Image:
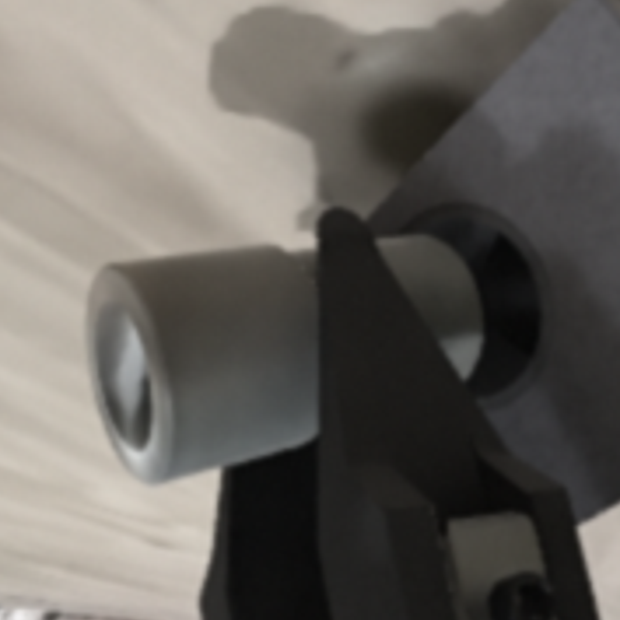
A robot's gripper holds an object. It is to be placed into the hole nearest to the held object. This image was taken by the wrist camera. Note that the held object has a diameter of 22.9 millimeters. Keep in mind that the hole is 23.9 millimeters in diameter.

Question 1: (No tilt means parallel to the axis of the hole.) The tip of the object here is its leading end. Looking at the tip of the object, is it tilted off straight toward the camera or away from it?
Toward
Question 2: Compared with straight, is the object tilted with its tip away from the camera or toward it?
It's tilted with its tip toward the camera.
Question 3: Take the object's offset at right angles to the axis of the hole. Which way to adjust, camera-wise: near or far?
Near.
